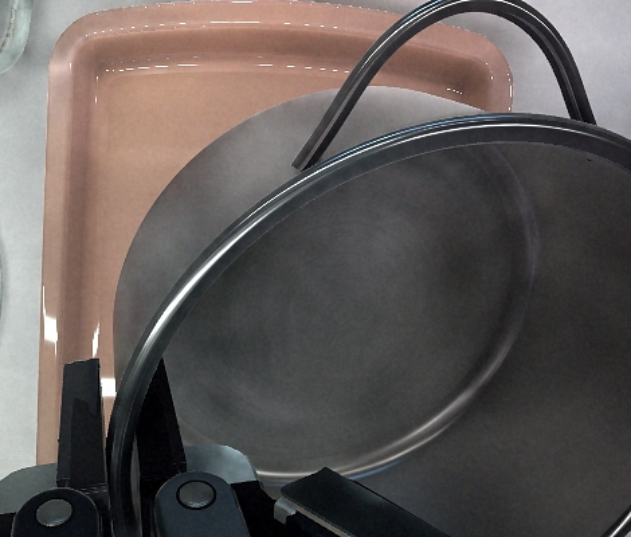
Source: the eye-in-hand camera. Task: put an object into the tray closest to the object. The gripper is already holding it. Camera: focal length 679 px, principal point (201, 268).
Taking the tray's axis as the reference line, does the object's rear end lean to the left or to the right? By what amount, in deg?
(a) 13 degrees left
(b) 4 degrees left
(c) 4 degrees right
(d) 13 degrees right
d
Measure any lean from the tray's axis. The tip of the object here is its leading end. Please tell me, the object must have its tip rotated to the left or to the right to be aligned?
To the right.
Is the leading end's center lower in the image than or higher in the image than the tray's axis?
Higher
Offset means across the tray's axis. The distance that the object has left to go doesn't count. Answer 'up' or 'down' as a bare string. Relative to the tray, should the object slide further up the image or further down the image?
down
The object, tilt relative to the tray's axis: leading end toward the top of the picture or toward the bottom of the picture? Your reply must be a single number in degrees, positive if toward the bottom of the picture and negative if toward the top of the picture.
-17
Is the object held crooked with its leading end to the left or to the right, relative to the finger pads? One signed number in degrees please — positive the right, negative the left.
-2
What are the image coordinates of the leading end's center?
(331, 305)
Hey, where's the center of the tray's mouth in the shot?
(258, 339)
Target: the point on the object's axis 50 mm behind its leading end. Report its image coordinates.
(424, 427)
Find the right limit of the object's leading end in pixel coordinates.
(521, 284)
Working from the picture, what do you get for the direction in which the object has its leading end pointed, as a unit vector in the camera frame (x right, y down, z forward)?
[-0.19, -0.42, 0.89]
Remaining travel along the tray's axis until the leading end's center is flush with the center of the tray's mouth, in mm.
Unclear from nearly end-on: probably 42 to 67 mm. A side view would help.
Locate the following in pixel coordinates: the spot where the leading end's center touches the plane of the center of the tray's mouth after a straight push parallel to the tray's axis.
(309, 274)
